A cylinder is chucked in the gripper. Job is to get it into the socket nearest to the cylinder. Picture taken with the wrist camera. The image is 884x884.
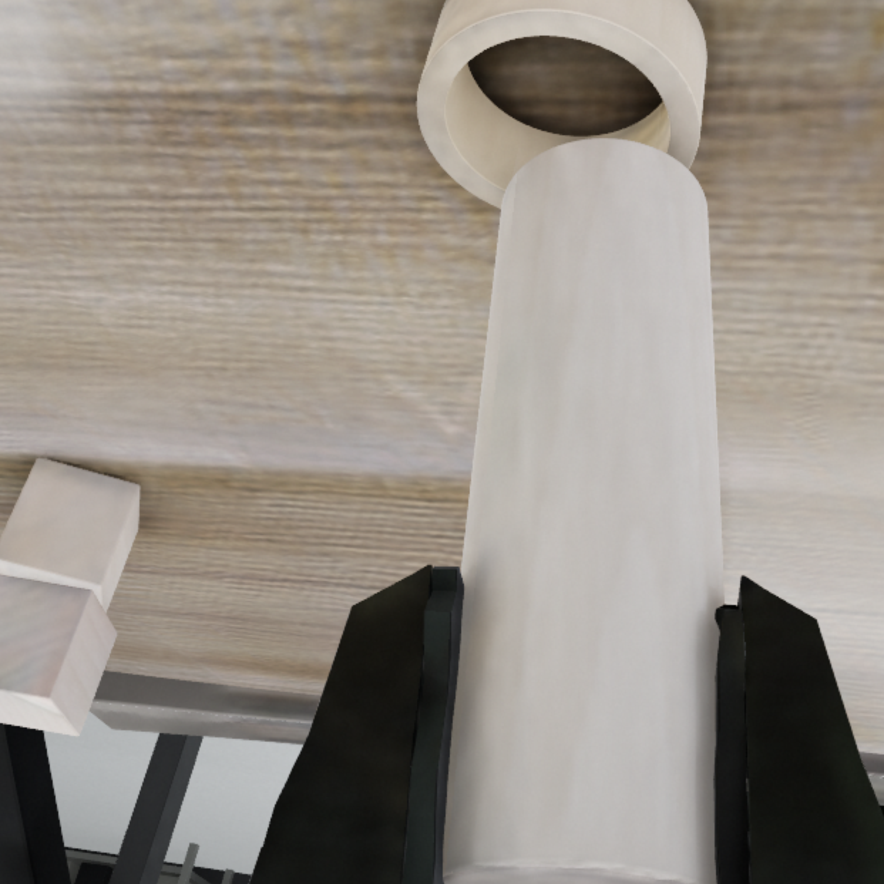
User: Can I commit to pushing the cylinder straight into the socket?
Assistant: Not yet. Swing the cylinder's rear end 4.7 degrees left and 2.4 degrees to the far side, pivoting on its leading end. Shift the cylinder 8.9 mm left and 7.0 mm to the near side. Then push it straight in.
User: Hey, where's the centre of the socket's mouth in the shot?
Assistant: (555, 128)
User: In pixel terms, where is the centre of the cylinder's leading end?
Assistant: (603, 213)
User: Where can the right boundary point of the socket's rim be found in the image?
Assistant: (668, 147)
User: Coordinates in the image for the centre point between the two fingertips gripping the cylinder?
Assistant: (588, 627)
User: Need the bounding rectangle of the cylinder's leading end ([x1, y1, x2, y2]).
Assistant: [501, 136, 707, 281]
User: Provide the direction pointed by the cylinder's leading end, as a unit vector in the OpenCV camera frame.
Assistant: [0.08, -0.78, 0.62]
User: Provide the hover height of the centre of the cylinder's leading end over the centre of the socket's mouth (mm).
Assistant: 8.4 mm
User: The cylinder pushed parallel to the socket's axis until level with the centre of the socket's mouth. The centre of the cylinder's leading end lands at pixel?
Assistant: (610, 172)
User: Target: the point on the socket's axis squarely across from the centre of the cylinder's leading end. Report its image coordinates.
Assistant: (547, 169)
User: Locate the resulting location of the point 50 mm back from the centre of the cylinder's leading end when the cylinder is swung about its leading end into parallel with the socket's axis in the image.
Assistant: (556, 521)
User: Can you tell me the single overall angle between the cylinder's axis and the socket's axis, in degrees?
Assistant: 5.3 degrees
